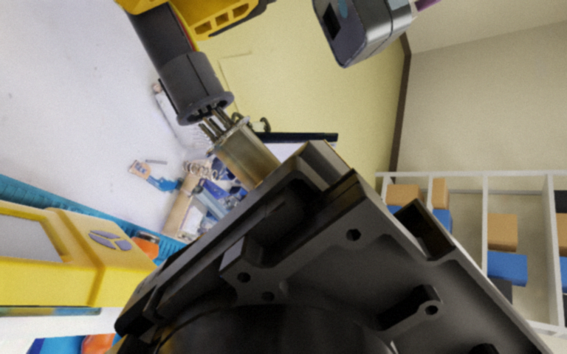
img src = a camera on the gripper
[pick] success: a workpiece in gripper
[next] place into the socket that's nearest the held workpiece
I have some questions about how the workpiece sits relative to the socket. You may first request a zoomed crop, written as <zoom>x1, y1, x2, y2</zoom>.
<zoom>130, 60, 300, 230</zoom>
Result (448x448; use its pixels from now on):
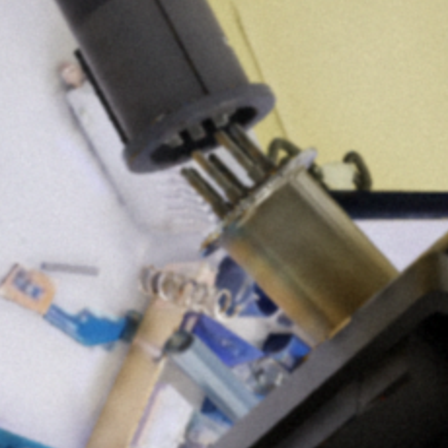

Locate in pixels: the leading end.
(207, 147)

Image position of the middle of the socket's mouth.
(203, 136)

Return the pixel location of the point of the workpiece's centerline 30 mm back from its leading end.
(321, 269)

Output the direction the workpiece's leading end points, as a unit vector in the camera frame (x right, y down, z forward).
[-0.67, -0.73, -0.12]

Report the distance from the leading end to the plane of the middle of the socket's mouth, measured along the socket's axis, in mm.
2.7 mm

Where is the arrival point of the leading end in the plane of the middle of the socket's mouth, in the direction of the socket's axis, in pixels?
(200, 134)

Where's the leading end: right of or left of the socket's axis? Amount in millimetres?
Left, 0.5 mm

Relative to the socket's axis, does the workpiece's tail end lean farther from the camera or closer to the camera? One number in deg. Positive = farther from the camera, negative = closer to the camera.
1

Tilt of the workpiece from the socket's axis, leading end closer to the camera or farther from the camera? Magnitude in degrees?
Closer, 1°

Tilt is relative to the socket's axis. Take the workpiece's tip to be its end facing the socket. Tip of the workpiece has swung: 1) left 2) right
1

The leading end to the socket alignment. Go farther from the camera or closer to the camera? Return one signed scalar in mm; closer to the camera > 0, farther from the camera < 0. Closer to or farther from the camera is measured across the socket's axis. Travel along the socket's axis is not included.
-2.3
